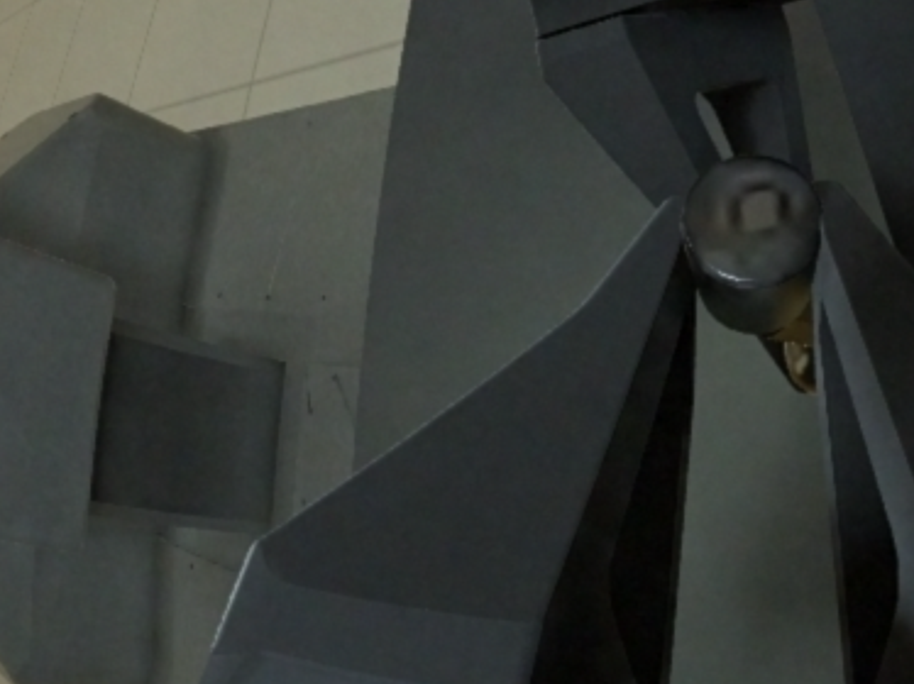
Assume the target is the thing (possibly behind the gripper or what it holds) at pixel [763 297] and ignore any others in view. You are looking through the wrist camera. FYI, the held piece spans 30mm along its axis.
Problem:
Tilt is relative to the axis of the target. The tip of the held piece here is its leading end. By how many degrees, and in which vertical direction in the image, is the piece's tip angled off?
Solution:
12° down
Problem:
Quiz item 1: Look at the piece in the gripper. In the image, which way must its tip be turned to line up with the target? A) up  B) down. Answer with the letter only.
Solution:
A
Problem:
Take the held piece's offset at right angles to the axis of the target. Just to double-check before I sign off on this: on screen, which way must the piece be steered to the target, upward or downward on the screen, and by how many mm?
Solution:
Downward, 2 mm
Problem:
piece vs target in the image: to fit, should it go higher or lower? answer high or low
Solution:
low
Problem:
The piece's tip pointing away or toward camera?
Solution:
away
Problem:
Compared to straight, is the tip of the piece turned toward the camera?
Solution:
No
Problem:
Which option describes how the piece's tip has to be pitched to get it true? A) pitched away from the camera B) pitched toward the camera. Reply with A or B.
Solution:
B
